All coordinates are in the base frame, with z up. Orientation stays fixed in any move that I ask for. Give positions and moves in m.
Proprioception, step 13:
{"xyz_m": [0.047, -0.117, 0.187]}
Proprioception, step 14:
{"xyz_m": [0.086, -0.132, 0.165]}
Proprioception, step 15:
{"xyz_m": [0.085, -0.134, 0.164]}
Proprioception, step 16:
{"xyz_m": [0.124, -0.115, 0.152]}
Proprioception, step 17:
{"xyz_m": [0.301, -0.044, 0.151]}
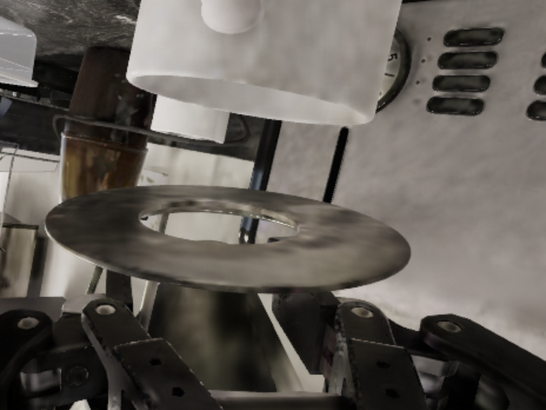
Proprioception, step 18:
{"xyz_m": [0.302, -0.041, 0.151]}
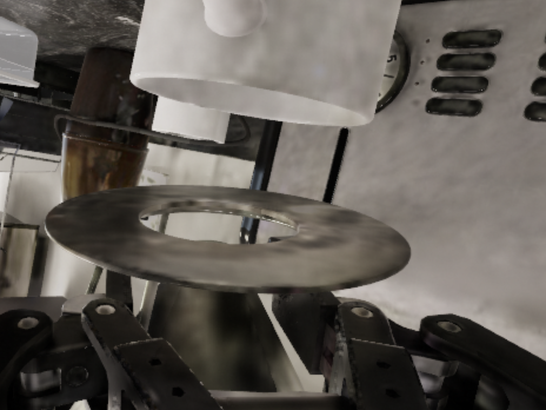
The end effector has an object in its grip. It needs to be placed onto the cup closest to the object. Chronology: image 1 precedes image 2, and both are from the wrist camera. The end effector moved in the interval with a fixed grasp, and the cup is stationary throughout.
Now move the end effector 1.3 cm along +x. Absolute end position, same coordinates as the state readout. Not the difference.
[0.315, -0.041, 0.151]

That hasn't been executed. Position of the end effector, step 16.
[0.124, -0.115, 0.152]
